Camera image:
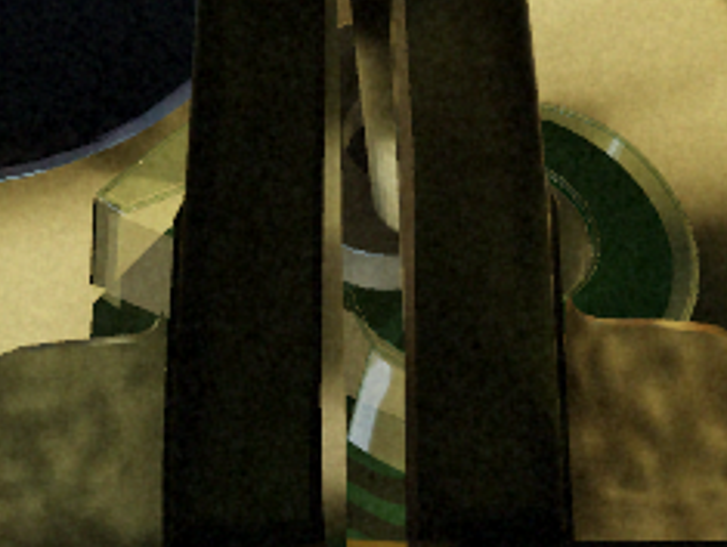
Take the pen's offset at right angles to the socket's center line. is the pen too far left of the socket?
no
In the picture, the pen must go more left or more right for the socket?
More left
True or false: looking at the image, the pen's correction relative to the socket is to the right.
False
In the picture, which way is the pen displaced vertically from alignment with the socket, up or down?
Down
